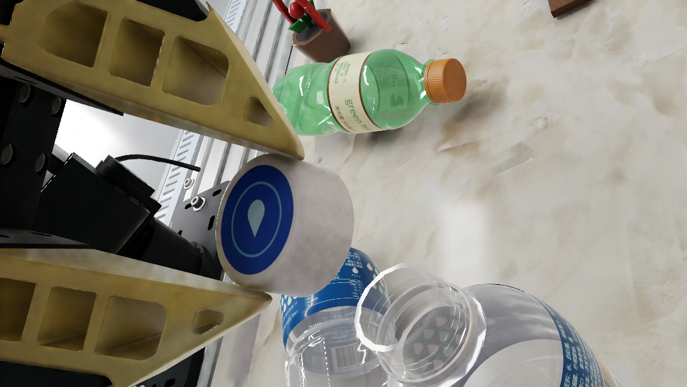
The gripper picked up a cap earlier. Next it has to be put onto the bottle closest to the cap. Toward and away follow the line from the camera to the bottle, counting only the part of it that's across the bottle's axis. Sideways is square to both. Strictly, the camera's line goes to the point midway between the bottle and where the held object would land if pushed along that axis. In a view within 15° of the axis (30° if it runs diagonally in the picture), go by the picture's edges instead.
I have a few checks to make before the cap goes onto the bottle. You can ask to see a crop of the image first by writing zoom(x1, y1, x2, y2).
zoom(240, 57, 570, 387)
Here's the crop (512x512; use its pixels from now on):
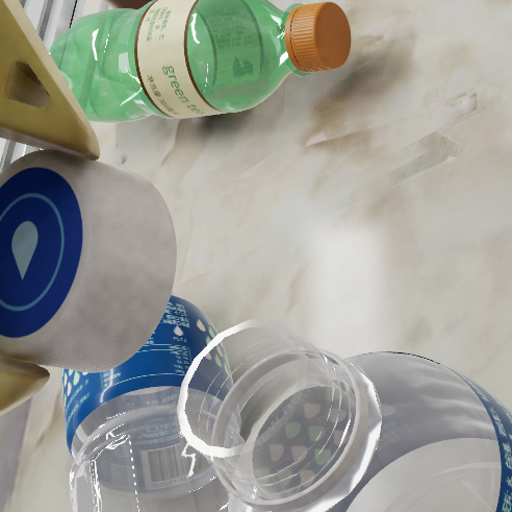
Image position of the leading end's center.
(101, 269)
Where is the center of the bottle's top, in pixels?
(240, 385)
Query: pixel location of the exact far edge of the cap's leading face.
(46, 228)
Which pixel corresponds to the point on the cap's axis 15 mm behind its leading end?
(24, 251)
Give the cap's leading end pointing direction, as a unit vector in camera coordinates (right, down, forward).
[0.68, 0.21, 0.71]
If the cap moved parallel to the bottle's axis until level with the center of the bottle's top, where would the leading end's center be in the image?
(232, 383)
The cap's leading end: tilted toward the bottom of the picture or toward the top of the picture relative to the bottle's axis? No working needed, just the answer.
up
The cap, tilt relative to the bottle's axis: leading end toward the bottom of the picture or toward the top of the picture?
up
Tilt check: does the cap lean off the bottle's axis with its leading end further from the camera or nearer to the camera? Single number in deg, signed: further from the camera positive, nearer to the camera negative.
10
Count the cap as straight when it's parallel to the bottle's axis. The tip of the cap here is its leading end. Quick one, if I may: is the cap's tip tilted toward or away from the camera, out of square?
Away
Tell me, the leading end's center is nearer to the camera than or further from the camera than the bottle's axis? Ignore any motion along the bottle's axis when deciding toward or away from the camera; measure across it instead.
further
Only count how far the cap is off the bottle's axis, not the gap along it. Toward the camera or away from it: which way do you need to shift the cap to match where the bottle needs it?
Toward
